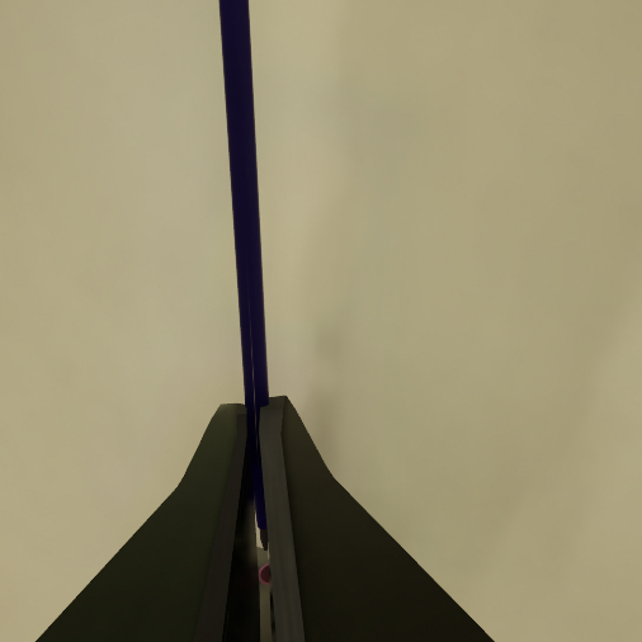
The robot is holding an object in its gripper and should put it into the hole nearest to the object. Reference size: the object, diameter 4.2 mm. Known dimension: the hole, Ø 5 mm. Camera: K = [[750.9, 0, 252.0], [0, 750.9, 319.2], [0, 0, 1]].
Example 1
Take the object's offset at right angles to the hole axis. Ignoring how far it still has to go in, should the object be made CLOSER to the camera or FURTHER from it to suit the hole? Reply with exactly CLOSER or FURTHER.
FURTHER

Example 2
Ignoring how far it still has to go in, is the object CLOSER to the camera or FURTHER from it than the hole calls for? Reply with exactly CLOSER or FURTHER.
CLOSER

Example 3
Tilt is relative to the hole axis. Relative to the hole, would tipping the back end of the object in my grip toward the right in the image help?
No

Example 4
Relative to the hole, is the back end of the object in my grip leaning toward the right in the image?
Yes

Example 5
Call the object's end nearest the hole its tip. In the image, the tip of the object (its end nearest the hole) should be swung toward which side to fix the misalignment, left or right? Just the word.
right
